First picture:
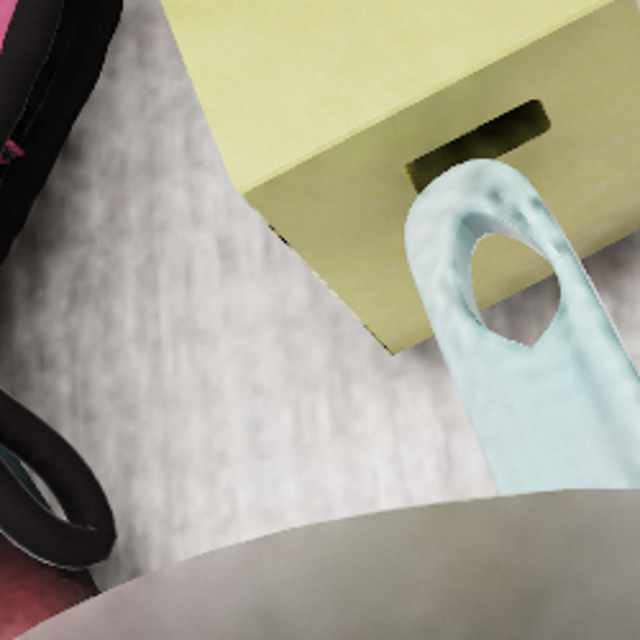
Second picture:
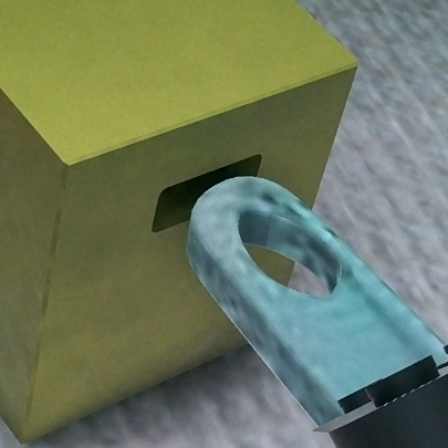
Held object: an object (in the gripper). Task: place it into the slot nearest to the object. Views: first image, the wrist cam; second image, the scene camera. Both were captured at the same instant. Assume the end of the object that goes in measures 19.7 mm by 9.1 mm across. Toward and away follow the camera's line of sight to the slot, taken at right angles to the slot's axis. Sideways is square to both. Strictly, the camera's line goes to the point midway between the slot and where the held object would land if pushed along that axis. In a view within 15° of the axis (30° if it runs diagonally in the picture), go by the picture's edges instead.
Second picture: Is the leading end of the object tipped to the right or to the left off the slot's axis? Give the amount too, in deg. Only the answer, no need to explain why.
0°
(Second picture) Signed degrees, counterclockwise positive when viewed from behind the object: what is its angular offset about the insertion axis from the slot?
+3
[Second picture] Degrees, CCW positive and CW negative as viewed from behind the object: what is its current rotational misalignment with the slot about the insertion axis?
3°
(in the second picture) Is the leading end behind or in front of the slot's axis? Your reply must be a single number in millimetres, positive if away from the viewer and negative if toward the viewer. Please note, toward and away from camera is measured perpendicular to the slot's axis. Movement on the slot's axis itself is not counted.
-7.3
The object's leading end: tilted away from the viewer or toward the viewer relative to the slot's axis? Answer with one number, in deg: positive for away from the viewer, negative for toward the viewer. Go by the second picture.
1
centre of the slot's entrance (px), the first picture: (478, 147)
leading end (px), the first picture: (457, 180)
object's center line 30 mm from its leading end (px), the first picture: (549, 377)
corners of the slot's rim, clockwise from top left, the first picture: (399, 167), (538, 95), (553, 128), (420, 197)
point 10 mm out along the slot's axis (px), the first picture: (507, 207)
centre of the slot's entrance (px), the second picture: (207, 193)
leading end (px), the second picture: (216, 199)
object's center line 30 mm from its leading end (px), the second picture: (334, 329)
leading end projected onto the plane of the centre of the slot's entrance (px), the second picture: (193, 173)
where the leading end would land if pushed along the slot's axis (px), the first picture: (438, 142)
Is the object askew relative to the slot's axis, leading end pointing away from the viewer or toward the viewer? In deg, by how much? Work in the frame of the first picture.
away, 1°
